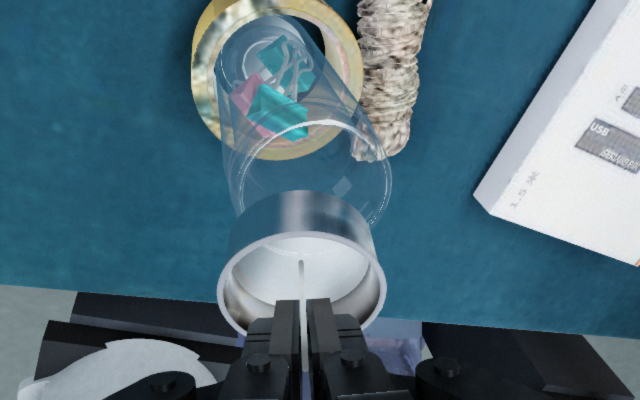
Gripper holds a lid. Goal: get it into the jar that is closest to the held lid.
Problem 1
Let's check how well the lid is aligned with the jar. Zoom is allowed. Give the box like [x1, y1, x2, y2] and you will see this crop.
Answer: [100, 60, 440, 400]
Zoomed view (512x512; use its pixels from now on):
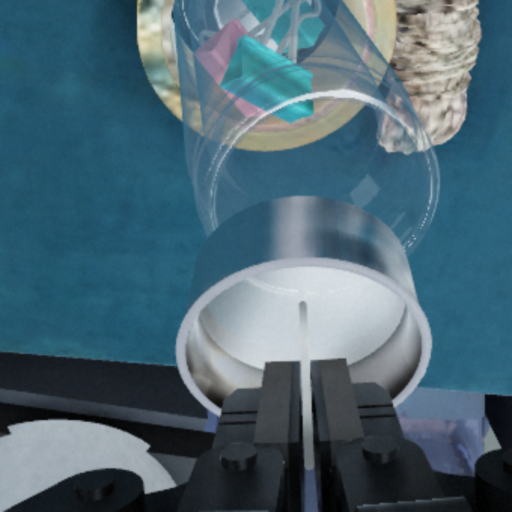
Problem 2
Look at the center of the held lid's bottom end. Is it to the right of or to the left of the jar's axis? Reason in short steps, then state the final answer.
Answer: Leading end at (301, 282), jar at (323, 201)
Gap along the axis ≈ 30.0 mm
Pushed straight in, it lands at (282, 214)
Its miss has a component of 43.0 px left
Scale that way ≈ 3.98 px/mm
Offset = 43.0 / 3.98 = 10.8 mm
Answer: left
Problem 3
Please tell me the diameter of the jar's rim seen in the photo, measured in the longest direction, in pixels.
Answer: 216 px
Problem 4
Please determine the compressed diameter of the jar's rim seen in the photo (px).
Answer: 184 px
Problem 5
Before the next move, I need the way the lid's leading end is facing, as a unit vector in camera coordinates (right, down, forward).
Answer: [-0.06, -0.60, 0.79]
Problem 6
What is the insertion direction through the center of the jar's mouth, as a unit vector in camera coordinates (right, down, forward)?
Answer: [-0.19, -0.50, 0.85]
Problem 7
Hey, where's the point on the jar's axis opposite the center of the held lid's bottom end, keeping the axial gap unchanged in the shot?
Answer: (348, 268)
